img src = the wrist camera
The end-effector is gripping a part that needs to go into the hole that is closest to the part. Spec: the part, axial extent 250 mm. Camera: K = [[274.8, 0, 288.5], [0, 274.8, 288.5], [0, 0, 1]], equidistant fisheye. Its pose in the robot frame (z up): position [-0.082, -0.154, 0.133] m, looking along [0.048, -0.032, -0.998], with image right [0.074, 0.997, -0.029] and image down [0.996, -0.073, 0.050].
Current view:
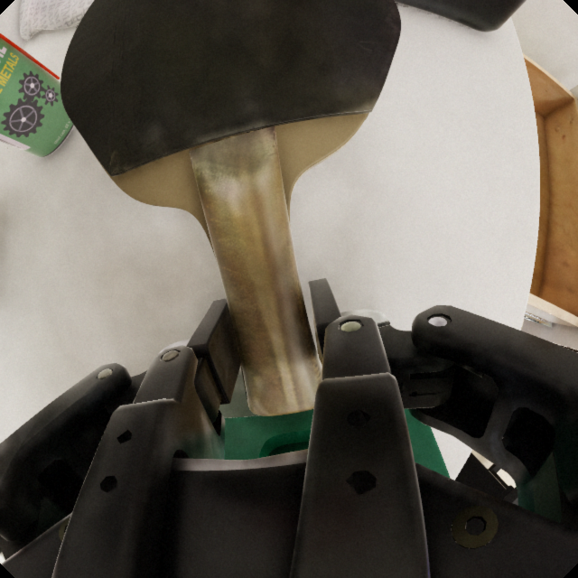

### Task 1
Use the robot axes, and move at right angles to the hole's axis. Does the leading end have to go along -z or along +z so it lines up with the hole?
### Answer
+z
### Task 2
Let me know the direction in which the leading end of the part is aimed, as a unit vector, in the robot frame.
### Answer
[0.98, 0.10, -0.18]
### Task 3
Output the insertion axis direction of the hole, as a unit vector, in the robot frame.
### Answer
[0.87, 0.06, -0.49]
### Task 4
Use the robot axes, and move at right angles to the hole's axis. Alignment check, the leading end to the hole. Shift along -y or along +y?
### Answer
+y
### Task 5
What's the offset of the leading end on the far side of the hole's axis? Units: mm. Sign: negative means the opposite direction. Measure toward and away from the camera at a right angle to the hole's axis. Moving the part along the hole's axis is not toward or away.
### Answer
20.0
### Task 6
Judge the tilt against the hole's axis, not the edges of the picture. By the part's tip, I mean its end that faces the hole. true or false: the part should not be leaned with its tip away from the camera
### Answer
false
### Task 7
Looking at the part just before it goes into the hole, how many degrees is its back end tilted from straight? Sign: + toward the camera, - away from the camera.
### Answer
-19°
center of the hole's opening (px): (301, 455)
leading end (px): (288, 400)
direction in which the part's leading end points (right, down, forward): [0.18, 0.96, 0.22]
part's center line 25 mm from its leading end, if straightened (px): (277, 359)
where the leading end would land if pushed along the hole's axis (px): (292, 416)
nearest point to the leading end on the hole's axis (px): (297, 442)
